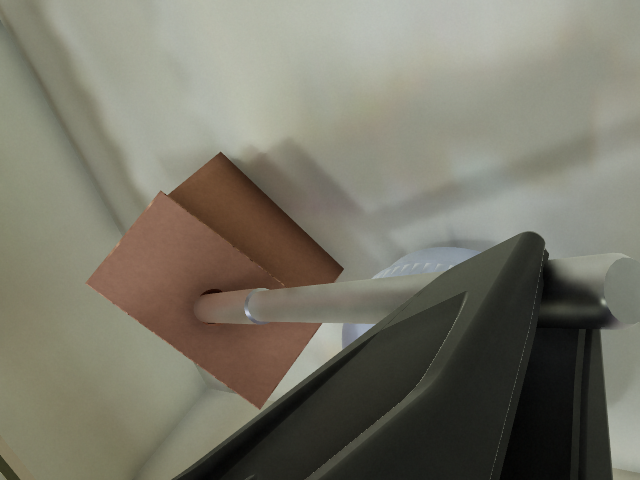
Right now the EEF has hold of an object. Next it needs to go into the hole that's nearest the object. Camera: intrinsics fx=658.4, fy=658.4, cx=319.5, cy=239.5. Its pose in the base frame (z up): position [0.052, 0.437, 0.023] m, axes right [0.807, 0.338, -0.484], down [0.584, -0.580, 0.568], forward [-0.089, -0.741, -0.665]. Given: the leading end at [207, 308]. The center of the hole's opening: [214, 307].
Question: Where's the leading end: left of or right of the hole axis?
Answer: Left

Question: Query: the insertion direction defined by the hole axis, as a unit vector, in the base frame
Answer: [-0.23, -0.83, -0.51]

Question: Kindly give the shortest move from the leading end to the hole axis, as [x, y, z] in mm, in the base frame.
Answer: [1.6, 0.4, -1.4]

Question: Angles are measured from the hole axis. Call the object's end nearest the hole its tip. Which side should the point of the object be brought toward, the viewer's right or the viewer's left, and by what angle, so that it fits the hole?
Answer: The viewer's right, 11°

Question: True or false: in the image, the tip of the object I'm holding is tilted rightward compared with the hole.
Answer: False

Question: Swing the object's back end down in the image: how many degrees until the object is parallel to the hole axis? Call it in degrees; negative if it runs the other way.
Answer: +3

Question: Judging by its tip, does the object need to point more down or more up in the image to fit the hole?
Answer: up
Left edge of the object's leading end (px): [193, 308]
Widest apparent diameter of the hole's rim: 38 px
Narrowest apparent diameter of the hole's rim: 37 px
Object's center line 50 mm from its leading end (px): [262, 306]
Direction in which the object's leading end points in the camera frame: [-0.40, 0.10, 0.91]
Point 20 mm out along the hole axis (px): [219, 311]

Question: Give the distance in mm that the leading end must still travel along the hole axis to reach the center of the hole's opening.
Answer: Unclear when looking along the axis: roughly 0 to 12 mm. A side view would settle it.
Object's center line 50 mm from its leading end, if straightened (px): [220, 318]
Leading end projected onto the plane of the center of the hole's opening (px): [207, 308]
